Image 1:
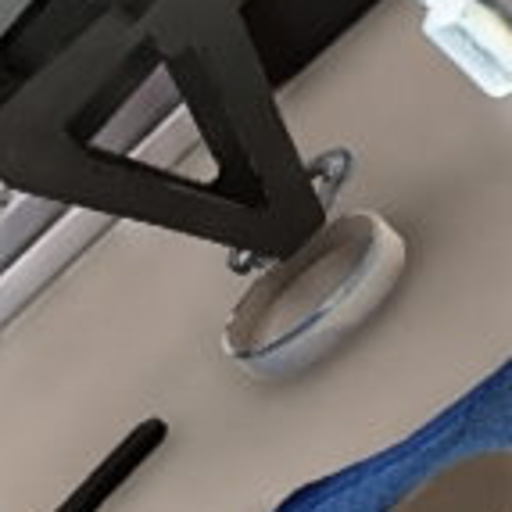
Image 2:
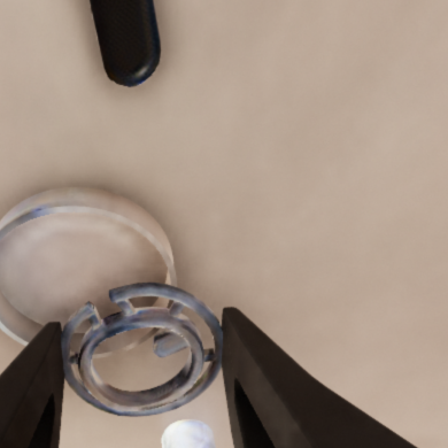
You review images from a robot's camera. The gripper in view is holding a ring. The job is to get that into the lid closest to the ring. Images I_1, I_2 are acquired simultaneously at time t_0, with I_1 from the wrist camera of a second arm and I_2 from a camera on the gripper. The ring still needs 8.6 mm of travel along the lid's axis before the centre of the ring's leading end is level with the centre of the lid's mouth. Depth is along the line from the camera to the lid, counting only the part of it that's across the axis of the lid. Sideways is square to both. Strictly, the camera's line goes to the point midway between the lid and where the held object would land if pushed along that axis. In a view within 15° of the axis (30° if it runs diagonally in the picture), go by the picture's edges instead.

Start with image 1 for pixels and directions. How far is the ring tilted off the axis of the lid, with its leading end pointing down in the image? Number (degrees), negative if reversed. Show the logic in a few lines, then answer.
Leading end at (293, 216)
10 mm back along its center line: (264, 191)
If it were straight, that would be at (266, 189)
The difference has a component of 2.8 px down in the image
At about 4.26 px/mm, that's 2.8 / 4.26 = 0.7 mm
Its back end leans asin(0.7 / 10) = 4° that way, so its leading end points up in the image
=> -4
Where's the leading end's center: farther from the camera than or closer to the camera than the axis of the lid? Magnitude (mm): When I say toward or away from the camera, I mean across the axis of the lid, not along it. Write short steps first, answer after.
Image 1: leading end at (293, 216), lid at (298, 283)
Image 2: leading end at (138, 349), lid at (77, 290)
Let g be the gap along the axis, d the offset away from image 1's camera, and s the offset downward in image 1
s ≈ -10.7 mm
In image 1 it looks 13.0 mm out along the axis: 0.94 g + 0.35 d = 13.0
In image 2 it looks 16.0 mm across the axis (right is positive): 0.98 d - 0.18 s = 16.0
Solving: g = 8.5 mm, d = 14.4 mm
=> 14.4 mm farther
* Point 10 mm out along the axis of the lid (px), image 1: (270, 256)
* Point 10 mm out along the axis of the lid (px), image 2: (73, 321)
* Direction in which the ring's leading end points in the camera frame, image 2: [-0.01, -0.41, 0.91]
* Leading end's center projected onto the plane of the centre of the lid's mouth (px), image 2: (138, 321)
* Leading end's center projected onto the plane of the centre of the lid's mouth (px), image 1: (317, 238)
